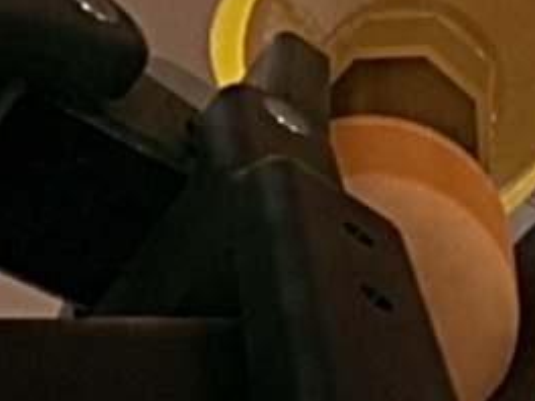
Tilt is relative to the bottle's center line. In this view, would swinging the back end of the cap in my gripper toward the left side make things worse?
No
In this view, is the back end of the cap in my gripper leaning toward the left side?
No
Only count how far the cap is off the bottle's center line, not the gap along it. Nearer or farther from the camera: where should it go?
nearer
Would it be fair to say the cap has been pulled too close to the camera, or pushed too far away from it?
pushed
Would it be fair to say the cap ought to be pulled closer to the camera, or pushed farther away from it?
pulled
